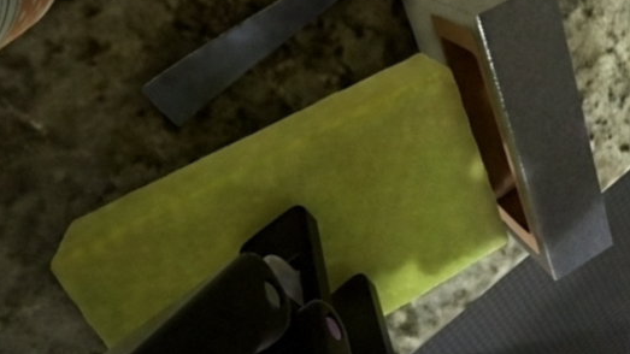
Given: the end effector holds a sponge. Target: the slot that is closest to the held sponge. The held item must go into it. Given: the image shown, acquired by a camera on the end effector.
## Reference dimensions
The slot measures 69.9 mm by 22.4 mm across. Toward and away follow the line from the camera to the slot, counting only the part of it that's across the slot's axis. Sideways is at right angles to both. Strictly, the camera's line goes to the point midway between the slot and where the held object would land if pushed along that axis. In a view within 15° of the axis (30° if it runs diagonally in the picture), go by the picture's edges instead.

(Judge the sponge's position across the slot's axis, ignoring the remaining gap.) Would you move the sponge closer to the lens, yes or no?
Yes
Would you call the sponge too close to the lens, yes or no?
No
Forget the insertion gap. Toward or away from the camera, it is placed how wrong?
Too far away from the camera
